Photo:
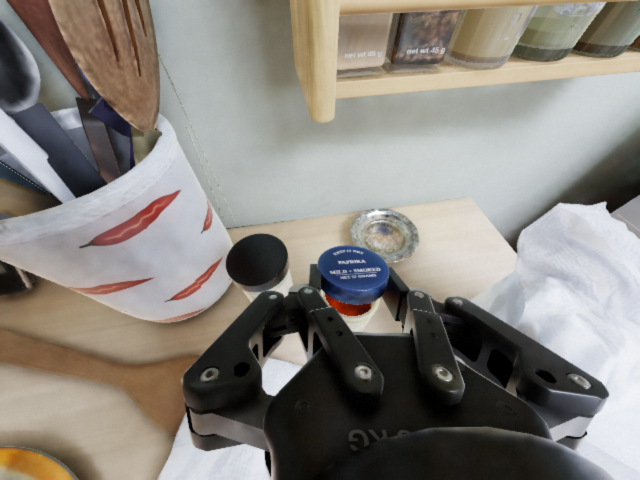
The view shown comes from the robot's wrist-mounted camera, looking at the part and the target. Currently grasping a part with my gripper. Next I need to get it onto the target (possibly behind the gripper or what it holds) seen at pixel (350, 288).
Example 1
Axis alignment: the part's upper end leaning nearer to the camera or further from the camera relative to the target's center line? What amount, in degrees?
22° further
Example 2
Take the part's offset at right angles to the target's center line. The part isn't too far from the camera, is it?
Yes, it is.
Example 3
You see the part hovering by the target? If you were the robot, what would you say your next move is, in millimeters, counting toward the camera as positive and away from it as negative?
+2.8 mm
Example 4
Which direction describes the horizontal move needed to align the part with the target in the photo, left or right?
Right
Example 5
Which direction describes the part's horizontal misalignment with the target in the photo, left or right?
Left
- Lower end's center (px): (350, 278)
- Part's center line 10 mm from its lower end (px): (352, 267)
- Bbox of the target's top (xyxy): [321, 262, 380, 318]
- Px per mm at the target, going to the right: 1.3
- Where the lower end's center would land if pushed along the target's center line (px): (349, 284)
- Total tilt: 22°
